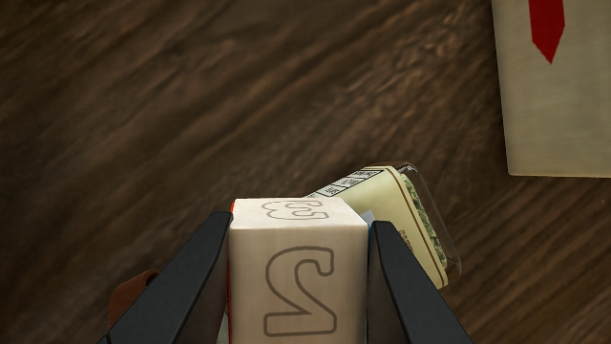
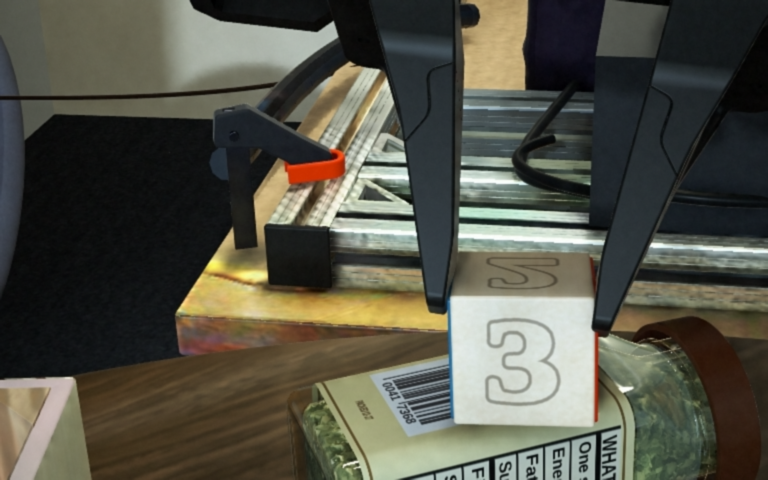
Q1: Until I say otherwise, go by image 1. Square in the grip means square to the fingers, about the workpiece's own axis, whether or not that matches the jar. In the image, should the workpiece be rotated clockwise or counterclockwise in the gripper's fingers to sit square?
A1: clockwise

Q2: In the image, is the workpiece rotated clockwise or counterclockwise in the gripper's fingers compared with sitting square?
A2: counterclockwise

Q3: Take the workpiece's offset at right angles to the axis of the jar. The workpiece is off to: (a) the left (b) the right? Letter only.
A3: a

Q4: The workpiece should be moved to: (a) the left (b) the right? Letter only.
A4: b

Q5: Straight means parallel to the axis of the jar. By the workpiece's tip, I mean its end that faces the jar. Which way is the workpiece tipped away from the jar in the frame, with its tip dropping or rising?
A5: rising

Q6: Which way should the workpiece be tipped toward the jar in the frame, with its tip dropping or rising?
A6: dropping

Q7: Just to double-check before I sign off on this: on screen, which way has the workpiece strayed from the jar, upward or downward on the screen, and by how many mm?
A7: Upward, 12.4 mm

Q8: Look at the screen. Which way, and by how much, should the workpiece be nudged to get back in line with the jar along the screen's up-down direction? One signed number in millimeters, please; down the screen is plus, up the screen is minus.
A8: +12.4 mm
